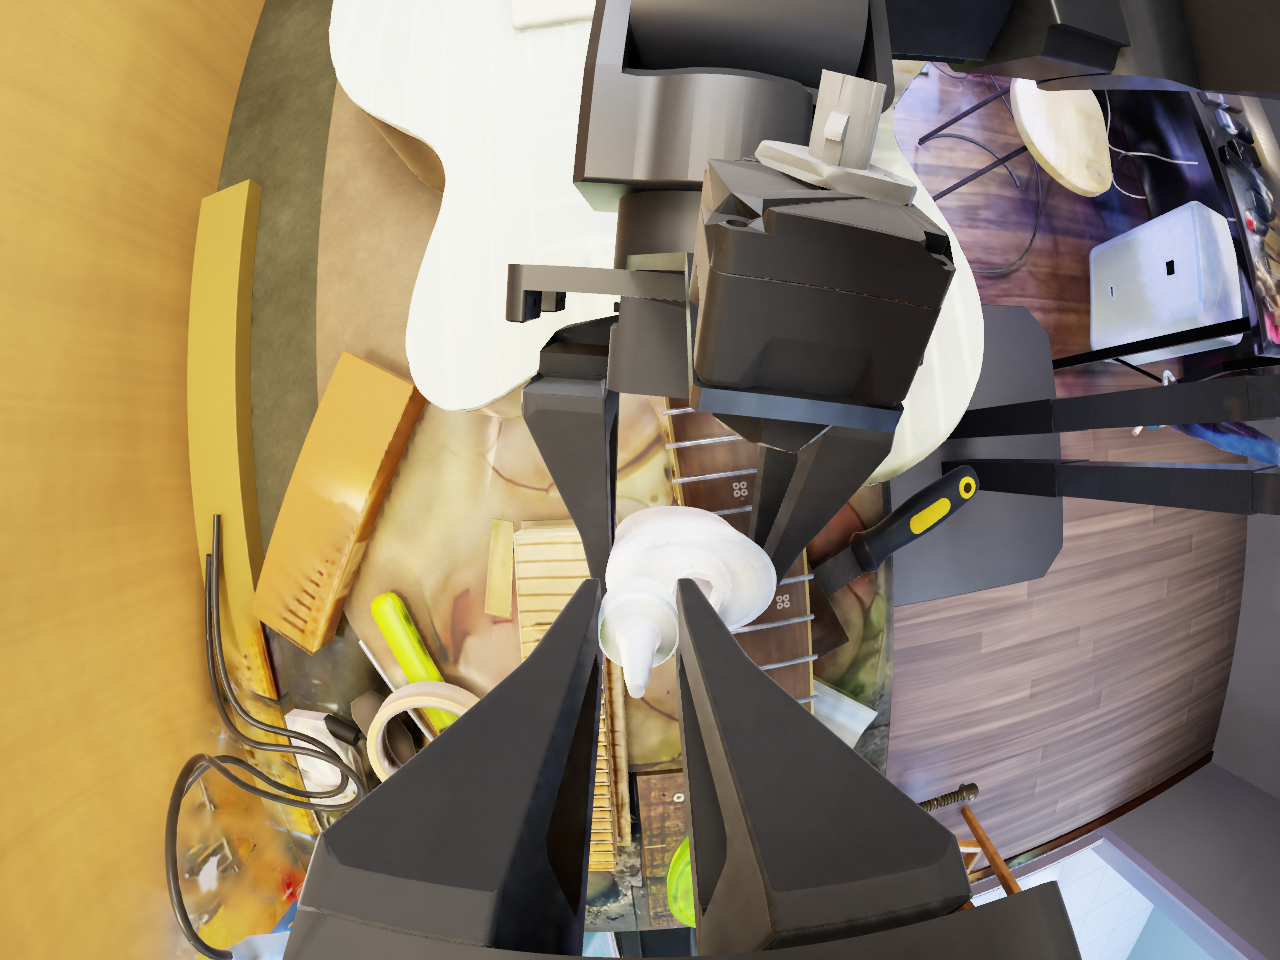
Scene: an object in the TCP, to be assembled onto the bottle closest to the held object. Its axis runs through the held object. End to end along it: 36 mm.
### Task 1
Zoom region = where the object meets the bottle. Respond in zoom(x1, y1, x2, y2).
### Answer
zoom(510, 480, 780, 750)
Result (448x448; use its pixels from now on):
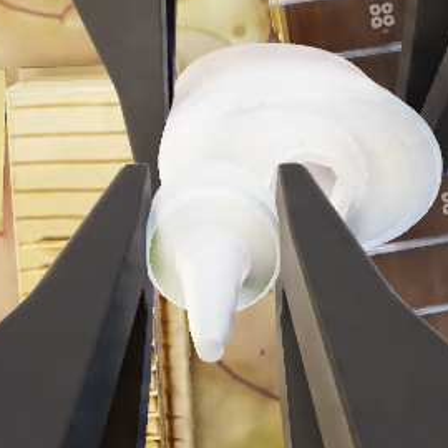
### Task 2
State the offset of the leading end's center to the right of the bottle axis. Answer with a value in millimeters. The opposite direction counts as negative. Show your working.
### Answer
Leading end at (214, 223), bottle at (310, 193)
Gap along the axis ≈ 12.7 mm
Pushed straight on, it lands at (214, 198)
Its miss has a component of 96.2 px left
Scale that way ≈ 7.23 px/mm
Offset = 96.2 / 7.23 = 13.3 mm
=> -13.3
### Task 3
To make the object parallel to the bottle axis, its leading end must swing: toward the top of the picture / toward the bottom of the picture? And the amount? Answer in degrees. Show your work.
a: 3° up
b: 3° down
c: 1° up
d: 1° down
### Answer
Leading end at (214, 223)
30 mm back along its center line: (211, 325)
If it were straight, that would be at (213, 310)
The difference has a component of 15.7 px toward the bottom of the picture
At about 9.71 px/mm, that's 15.7 / 9.71 = 1.6 mm
Its tail end leans asin(1.6 / 30) = 3° that way, so its leading end points toward the top of the picture
=> b
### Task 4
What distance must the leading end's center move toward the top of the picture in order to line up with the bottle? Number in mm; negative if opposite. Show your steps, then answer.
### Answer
Leading end at (214, 223), bottle at (310, 193)
Gap along the axis ≈ 12.7 mm
Pushed straight on, it lands at (214, 198)
Its miss has a component of 4.5 px toward the bottom of the picture
Scale that way ≈ 6.97 px/mm
Offset = 4.5 / 6.97 = 0.6 mm
=> 0.6
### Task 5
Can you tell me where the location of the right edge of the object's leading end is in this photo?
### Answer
(279, 223)
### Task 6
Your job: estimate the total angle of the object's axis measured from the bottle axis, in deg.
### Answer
3
